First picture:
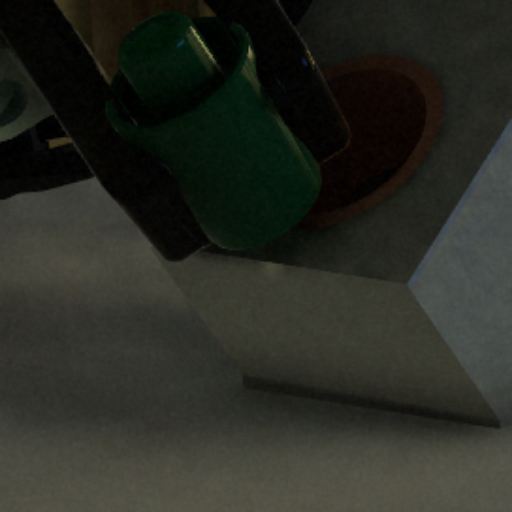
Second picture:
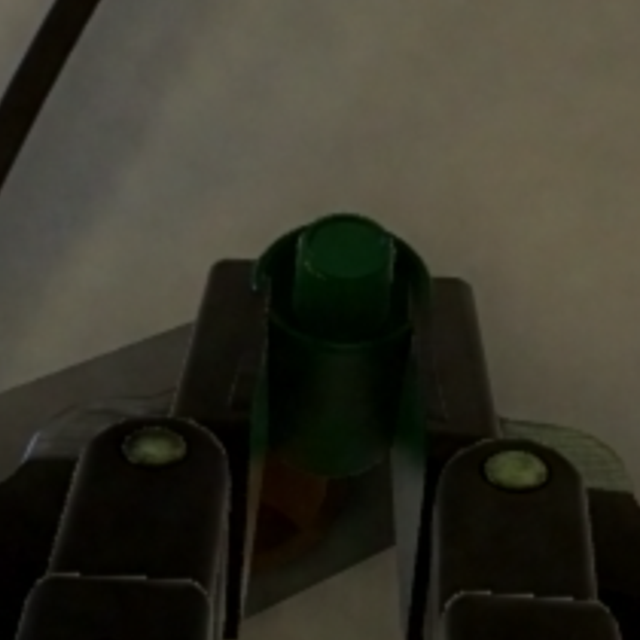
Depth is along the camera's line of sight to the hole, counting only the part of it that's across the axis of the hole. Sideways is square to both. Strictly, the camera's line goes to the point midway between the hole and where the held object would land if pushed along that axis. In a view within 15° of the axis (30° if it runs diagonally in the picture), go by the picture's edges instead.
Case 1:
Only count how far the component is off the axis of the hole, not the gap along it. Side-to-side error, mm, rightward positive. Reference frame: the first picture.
-11.4 mm

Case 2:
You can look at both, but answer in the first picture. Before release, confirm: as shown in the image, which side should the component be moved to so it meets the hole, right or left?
Right

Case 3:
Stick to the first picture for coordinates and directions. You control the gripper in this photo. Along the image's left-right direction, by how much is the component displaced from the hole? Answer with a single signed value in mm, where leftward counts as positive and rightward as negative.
+11.4 mm

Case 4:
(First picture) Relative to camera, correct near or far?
Far

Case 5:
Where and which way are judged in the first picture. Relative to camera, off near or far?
Near

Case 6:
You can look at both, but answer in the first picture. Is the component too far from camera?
No

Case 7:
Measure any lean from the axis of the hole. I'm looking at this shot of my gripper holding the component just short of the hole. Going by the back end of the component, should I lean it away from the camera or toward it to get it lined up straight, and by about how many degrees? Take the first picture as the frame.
Toward the camera, 4.3°

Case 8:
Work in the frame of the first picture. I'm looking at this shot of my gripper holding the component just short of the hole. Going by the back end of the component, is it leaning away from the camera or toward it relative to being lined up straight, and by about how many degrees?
Away from the camera, 4.3°
